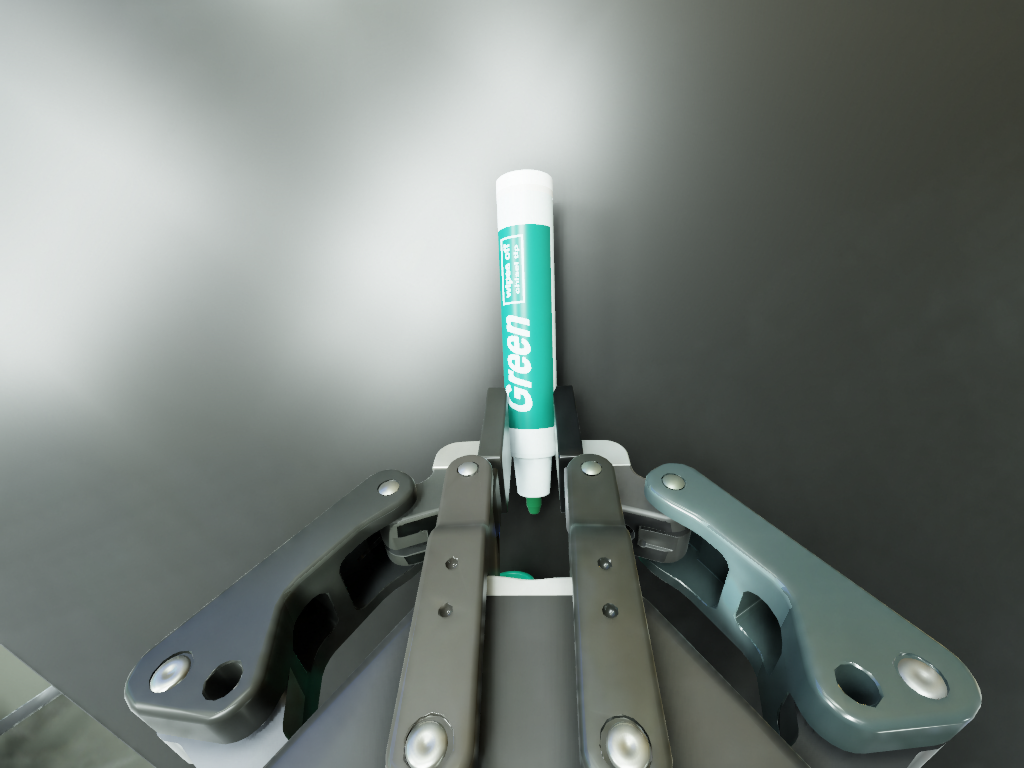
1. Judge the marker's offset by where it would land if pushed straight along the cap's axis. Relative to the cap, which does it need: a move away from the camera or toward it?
away
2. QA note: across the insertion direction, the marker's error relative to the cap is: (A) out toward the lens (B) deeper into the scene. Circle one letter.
A
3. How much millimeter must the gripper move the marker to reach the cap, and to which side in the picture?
9.1 mm to the left
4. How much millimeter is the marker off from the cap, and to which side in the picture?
9.1 mm to the right
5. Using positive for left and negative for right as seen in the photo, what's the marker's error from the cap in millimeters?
-9.1 mm
